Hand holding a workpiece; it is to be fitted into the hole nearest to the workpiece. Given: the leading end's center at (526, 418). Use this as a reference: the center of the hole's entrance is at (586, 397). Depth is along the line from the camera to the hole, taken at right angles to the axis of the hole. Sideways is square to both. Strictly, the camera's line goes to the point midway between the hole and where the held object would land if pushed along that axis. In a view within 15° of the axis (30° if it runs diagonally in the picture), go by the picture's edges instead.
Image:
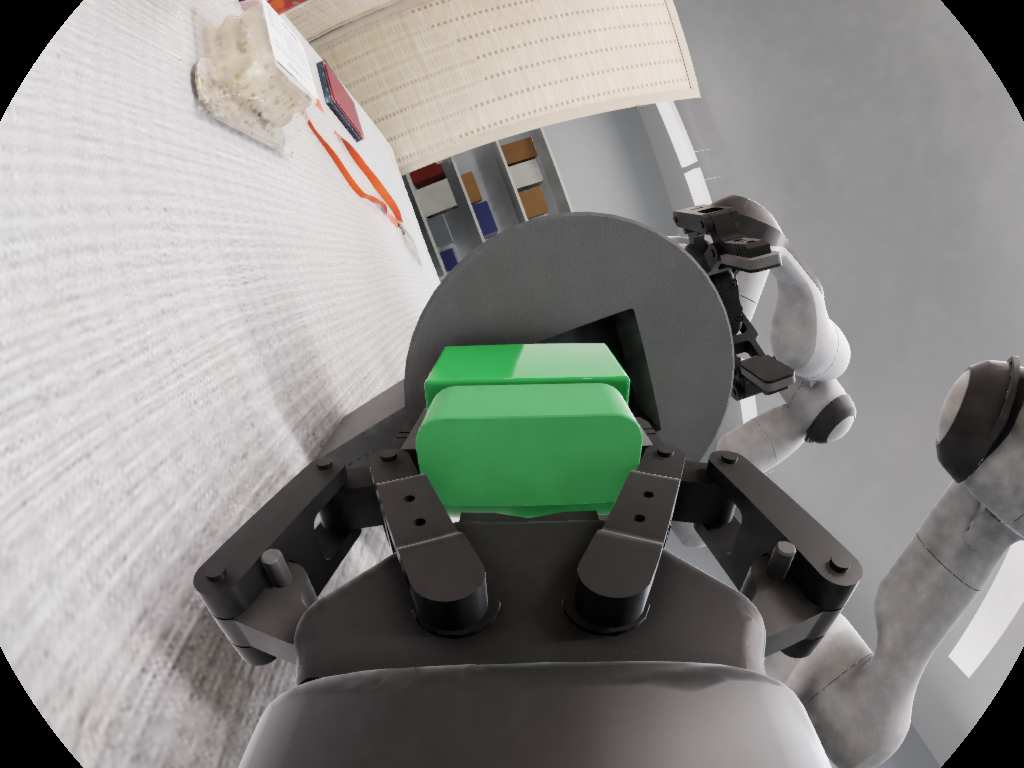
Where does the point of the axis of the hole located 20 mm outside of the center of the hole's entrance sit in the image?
(599, 414)

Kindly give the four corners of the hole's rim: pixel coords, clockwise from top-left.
(494, 358), (633, 307), (661, 429), (541, 477)

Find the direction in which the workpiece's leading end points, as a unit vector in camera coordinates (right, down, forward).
[0.01, -0.37, 0.93]

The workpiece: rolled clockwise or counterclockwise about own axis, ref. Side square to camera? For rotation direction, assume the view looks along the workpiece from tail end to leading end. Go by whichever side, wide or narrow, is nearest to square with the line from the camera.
clockwise

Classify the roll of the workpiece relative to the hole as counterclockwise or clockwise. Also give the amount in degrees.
18° clockwise

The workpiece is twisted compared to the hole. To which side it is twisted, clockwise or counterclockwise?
Clockwise

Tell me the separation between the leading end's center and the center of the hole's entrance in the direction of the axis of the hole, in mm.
15

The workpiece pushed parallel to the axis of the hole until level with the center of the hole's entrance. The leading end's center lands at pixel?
(522, 404)

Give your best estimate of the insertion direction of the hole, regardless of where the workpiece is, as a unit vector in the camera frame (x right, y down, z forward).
[-0.09, -0.33, 0.94]

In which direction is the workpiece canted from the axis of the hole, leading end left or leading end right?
right

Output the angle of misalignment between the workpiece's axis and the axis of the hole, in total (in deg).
7
